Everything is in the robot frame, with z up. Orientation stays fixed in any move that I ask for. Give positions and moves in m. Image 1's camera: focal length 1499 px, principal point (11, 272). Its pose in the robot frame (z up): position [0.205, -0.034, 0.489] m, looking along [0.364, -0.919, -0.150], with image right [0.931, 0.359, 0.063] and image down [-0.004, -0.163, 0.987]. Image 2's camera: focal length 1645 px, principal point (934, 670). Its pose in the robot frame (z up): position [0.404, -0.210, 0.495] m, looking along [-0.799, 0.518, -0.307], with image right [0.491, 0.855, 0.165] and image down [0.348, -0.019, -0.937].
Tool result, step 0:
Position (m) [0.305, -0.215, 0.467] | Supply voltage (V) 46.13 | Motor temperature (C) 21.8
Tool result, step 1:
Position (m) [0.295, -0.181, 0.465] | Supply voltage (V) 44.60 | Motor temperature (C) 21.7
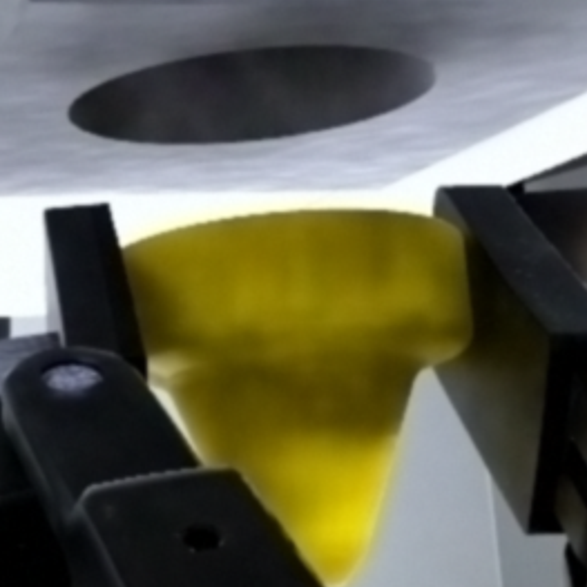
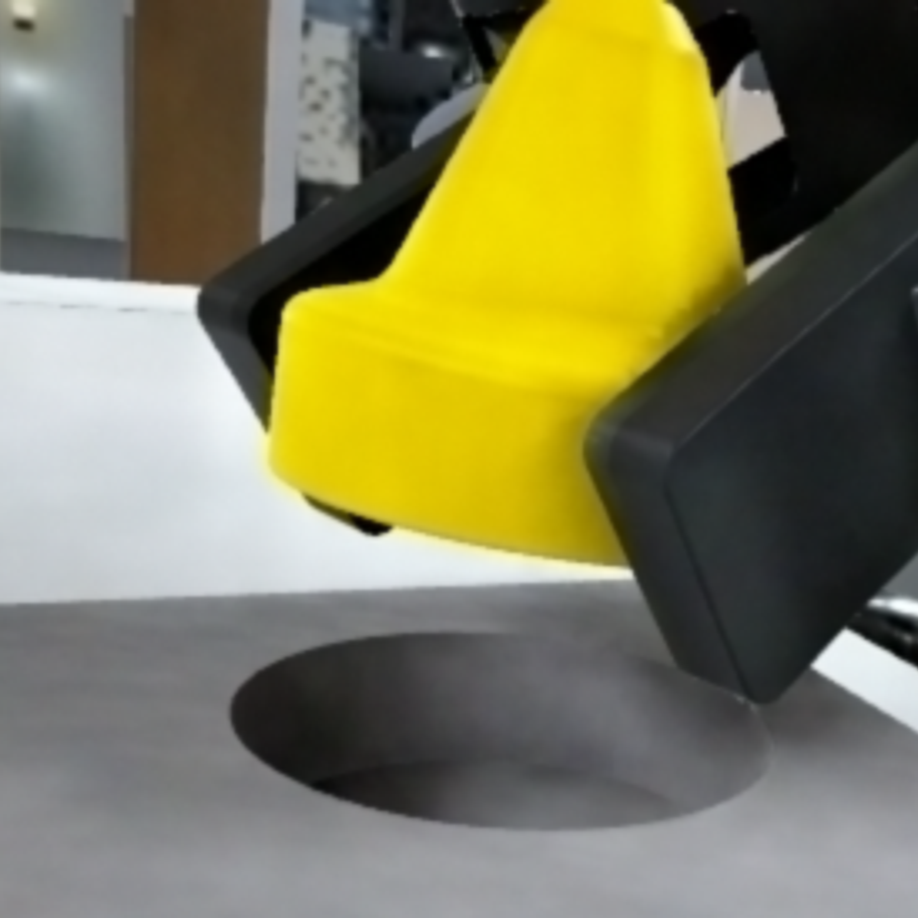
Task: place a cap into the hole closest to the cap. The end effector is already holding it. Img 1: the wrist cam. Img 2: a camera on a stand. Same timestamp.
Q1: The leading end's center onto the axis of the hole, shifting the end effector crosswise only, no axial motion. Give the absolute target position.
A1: [0.293, -0.182, 0.465]
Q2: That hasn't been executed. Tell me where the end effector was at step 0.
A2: [0.305, -0.215, 0.467]
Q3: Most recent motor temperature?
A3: 21.7 C
